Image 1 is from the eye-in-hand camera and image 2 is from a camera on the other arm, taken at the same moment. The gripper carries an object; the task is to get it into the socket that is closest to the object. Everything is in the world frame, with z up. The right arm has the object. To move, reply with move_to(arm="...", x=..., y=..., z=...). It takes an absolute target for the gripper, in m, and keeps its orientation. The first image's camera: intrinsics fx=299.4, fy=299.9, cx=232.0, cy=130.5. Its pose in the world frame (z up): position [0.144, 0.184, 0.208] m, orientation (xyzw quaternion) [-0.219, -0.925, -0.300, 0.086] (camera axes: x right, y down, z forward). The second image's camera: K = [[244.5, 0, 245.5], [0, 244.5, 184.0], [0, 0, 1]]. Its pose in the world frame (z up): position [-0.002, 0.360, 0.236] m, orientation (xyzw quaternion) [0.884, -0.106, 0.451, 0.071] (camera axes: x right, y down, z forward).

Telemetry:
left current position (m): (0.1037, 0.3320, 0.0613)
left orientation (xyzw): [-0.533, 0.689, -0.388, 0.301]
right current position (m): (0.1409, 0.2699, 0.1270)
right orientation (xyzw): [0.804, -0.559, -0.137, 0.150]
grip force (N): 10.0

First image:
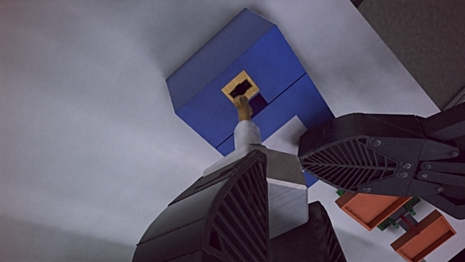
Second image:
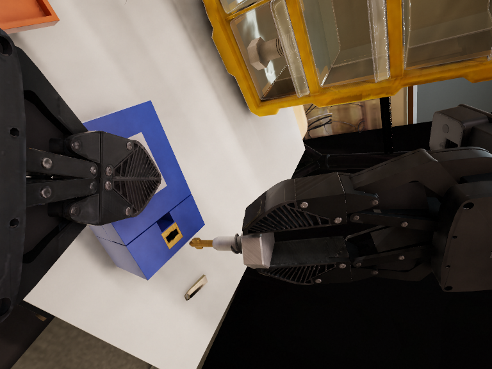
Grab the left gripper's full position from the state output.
(0.1037, 0.3320, 0.0613)

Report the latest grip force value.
10.0 N

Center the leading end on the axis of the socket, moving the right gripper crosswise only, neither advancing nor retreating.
move_to(arm="right", x=0.1375, y=0.2761, z=0.1270)

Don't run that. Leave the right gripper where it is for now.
move_to(arm="right", x=0.1409, y=0.2699, z=0.1270)
